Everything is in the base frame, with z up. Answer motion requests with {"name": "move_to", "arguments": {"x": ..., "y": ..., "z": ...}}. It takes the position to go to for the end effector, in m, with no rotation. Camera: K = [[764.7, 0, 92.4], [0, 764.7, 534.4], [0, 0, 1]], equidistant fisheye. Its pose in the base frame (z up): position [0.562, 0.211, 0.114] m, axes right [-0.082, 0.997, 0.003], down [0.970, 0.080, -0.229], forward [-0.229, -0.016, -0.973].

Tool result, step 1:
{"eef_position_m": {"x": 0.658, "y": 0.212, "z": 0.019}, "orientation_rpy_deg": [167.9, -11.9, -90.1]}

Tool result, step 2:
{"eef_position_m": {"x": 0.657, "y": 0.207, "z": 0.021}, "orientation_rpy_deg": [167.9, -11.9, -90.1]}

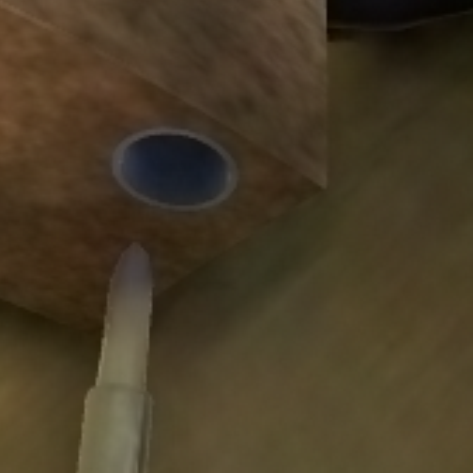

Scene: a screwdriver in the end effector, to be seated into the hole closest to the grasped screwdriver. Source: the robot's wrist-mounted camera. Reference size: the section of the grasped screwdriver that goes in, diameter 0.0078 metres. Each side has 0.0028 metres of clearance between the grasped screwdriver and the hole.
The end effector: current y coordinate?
0.207
